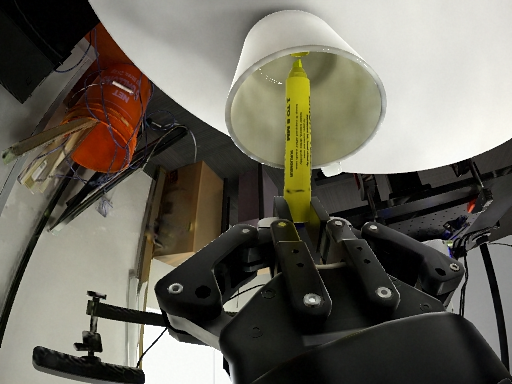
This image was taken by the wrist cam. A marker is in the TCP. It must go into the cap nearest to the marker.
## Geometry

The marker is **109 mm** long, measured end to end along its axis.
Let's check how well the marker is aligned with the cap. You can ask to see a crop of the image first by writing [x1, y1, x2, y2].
[250, 10, 350, 110]
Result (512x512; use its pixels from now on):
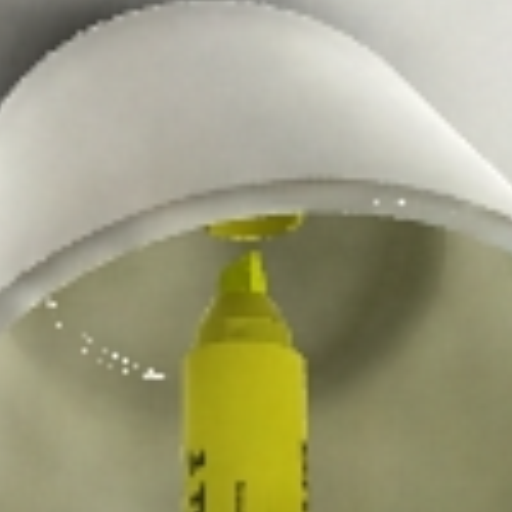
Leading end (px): (243, 253)
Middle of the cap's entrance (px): (245, 216)
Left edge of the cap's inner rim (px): (191, 216)
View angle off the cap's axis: 65°
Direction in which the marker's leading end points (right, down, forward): [0.01, -1.00, -0.08]
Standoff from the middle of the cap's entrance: 7 mm
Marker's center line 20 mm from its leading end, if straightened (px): (246, 391)
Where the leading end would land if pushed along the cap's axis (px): (242, 209)
